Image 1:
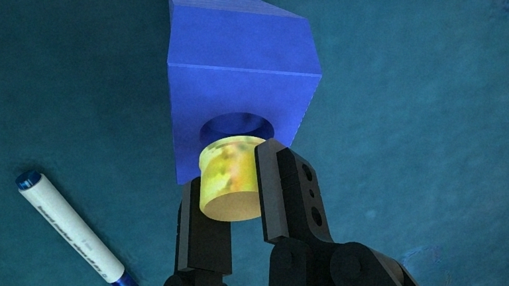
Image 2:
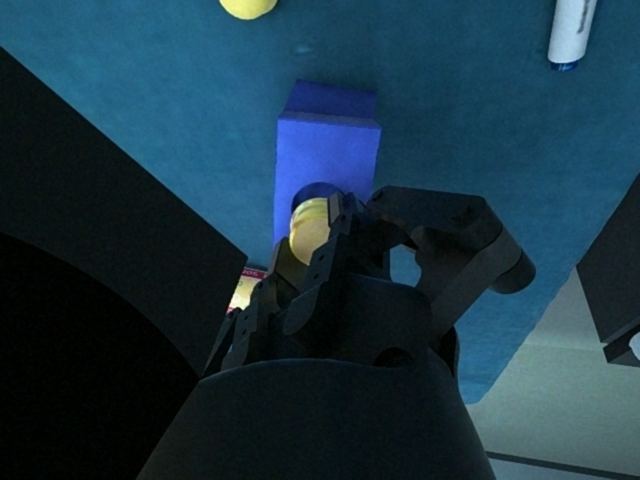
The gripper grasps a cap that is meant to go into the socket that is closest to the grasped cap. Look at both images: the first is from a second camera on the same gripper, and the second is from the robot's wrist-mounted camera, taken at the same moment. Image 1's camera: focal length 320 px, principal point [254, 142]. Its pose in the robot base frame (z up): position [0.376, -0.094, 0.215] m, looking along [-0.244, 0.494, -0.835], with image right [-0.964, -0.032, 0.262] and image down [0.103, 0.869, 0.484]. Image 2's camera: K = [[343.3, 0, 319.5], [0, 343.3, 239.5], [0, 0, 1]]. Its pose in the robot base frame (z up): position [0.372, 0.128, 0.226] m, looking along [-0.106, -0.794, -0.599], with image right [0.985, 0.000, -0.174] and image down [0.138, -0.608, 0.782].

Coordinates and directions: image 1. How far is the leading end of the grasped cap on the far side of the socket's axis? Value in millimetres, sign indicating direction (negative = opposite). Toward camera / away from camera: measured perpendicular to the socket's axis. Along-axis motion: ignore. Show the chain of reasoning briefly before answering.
Image 1: leading end at [238, 157], socket at [236, 136]
Image 2: leading end at [319, 224], socket at [319, 209]
Let g be the gap along the axis, d the offset away from image 1's camera, and s the offset to the right in image 1
s ≈ 0.3 mm
In image 1 it looks 9.1 mm out along the axis: 0.81 g + 0.58 d = 9.1
In image 2 it looks 8.5 mm out along the axis: 0.37 g - 0.93 d + 0.05 s = 8.5
Solving: g = 13.8 mm, d = -3.6 mm
Answer: -3.6
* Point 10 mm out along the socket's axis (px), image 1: [237, 154]
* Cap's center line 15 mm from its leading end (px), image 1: [240, 189]
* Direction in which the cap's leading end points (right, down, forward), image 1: [-0.08, -0.82, 0.56]
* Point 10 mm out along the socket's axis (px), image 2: [319, 216]
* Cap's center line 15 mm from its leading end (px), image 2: [319, 236]
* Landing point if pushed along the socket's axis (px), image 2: [319, 215]
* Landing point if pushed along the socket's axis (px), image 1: [237, 131]
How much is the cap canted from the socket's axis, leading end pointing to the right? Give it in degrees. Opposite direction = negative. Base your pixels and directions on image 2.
1
